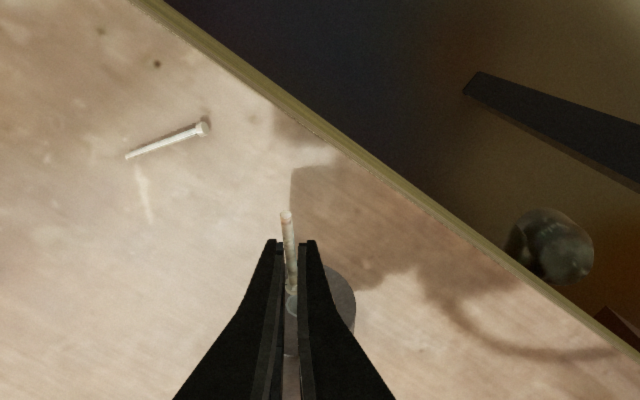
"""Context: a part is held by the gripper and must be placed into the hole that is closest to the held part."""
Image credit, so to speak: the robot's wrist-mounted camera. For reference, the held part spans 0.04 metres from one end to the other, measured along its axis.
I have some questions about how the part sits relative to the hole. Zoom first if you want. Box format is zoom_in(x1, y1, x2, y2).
zoom_in(220, 200, 390, 370)
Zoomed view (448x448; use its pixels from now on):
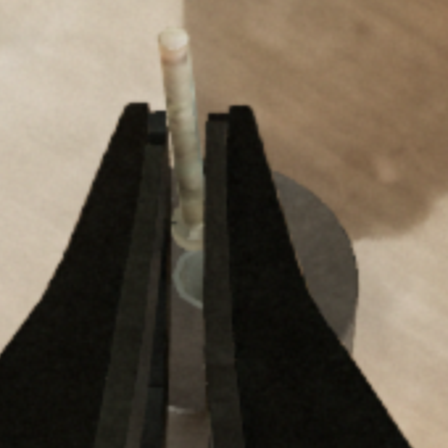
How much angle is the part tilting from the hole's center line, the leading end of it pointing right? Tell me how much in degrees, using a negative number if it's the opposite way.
1
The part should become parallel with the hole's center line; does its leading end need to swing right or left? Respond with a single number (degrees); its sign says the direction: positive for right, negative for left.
-1
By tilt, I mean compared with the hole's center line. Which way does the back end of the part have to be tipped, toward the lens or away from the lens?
Away from the lens
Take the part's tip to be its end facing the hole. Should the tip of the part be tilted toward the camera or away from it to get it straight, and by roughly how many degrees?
Toward the camera, 2°
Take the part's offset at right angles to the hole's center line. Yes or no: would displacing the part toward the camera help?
No
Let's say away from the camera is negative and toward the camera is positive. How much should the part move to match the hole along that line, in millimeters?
-6.2 mm
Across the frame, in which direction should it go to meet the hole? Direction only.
right
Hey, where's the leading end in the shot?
(196, 231)
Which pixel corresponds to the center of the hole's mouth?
(213, 275)
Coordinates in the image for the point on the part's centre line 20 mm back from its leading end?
(185, 144)
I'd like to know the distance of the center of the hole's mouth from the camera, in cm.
19.1 cm
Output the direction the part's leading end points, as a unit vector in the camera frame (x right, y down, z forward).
[0.03, 0.67, 0.74]
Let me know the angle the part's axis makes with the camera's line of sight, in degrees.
32
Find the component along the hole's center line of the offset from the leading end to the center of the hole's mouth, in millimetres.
21.0
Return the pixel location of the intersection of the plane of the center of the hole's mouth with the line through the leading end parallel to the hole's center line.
(202, 312)
